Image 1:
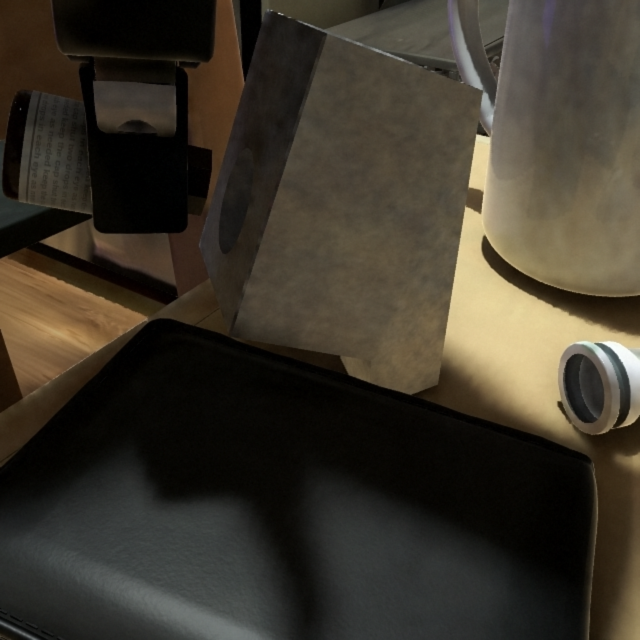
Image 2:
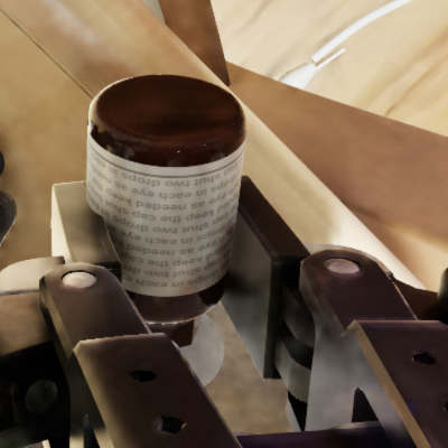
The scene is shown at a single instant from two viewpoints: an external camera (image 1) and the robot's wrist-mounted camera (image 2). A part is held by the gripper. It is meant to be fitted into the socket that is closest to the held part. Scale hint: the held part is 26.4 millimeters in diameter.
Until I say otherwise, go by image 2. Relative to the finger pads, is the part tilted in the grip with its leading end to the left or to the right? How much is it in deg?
1° right
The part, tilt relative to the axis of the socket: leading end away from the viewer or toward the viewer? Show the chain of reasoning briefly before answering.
If it were straight, the part would be seen about 45° from end-on
It's seen about 48° from end-on
Its back end leans 48 - 45 = 3° away from the viewer, so its leading end points toward the viewer
Final answer: Toward
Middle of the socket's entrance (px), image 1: (235, 201)
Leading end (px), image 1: (204, 182)
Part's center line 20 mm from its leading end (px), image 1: (126, 166)
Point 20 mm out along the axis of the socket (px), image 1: (161, 182)
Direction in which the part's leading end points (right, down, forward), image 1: [0.93, 0.13, 0.35]
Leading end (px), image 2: (153, 320)
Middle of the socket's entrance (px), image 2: (151, 342)
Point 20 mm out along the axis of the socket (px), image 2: (156, 267)
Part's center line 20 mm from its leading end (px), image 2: (158, 236)
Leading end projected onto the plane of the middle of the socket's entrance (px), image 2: (150, 354)
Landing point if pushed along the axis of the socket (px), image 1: (238, 191)
